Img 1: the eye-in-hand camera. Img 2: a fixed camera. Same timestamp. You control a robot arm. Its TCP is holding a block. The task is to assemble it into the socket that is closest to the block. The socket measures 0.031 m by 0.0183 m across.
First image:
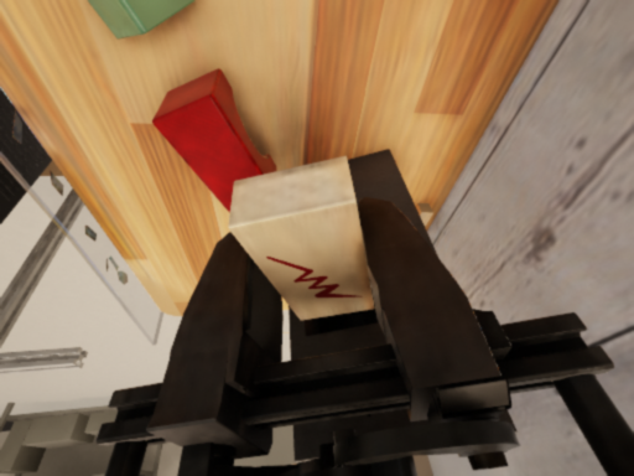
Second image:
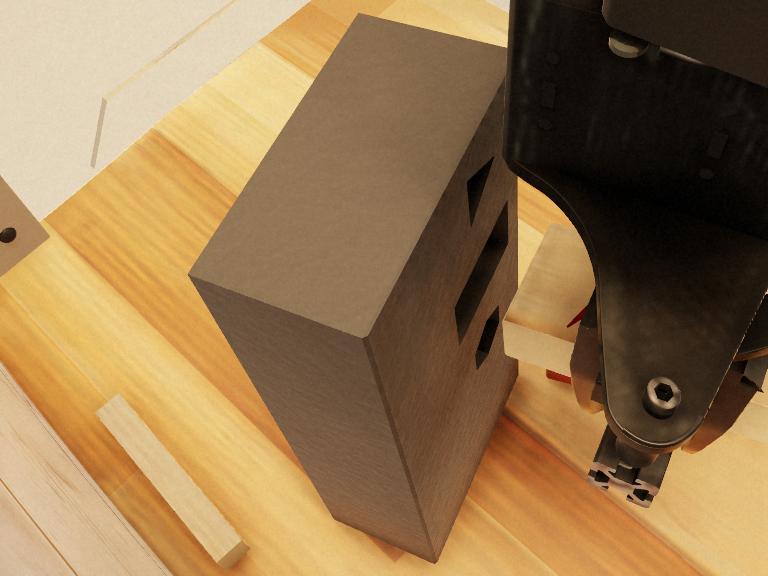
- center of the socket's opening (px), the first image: (339, 308)
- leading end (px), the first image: (335, 297)
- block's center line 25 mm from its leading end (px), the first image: (322, 266)
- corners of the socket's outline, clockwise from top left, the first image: (302, 296), (371, 281), (381, 322), (305, 336)
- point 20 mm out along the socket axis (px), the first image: (329, 285)
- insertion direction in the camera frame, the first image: [0.24, 0.60, 0.76]
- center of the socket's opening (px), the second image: (483, 273)
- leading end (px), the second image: (526, 287)
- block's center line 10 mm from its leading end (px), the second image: (568, 300)
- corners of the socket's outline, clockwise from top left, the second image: (507, 198), (508, 243), (459, 347), (454, 308)
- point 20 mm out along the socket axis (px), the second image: (566, 300)
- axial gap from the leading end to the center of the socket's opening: 10.5 mm
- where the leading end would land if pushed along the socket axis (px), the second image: (483, 273)
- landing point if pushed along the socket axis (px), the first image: (339, 308)
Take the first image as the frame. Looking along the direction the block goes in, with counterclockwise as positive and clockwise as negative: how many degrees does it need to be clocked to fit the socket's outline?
2°
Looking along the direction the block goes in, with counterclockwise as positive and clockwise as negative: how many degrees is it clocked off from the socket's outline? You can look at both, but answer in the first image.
-2°
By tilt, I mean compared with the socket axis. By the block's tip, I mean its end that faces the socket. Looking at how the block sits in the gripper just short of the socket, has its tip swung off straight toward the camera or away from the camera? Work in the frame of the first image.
Its tip has swung 4° away from the camera.
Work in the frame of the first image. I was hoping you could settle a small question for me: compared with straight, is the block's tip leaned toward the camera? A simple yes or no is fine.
No
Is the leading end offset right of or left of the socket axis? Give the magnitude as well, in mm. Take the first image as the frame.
0.2 mm right
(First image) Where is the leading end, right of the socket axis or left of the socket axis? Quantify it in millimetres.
0.2 mm right
